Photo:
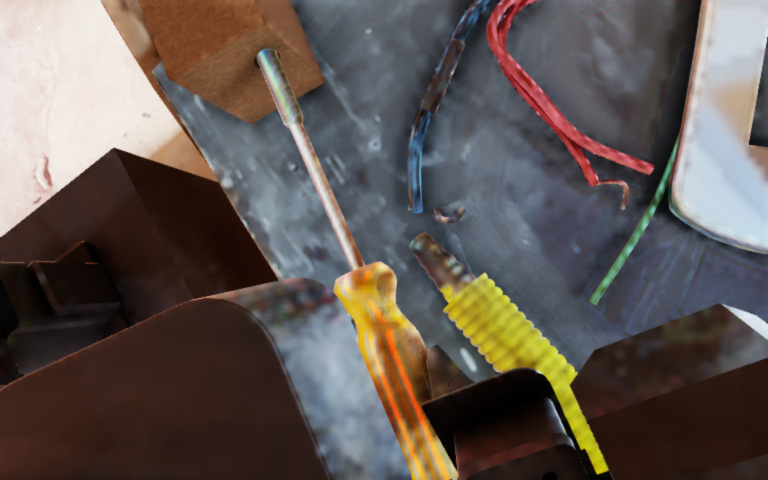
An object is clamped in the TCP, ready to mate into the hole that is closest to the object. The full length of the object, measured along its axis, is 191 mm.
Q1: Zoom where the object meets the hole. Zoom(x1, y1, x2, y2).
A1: zoom(220, 10, 350, 140)
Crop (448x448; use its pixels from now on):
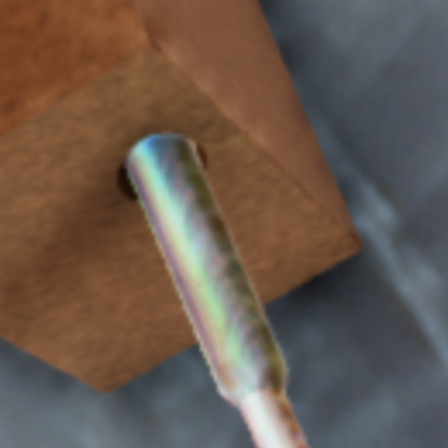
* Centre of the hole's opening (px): (162, 171)
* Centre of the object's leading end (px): (158, 153)
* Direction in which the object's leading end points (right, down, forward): [-0.39, -0.91, 0.15]
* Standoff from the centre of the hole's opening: 1.9 mm
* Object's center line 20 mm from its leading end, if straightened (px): (217, 295)
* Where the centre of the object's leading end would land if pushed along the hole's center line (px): (152, 140)

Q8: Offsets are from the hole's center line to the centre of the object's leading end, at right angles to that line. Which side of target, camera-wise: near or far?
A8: Near.

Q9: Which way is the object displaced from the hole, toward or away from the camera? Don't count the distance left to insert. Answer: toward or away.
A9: toward
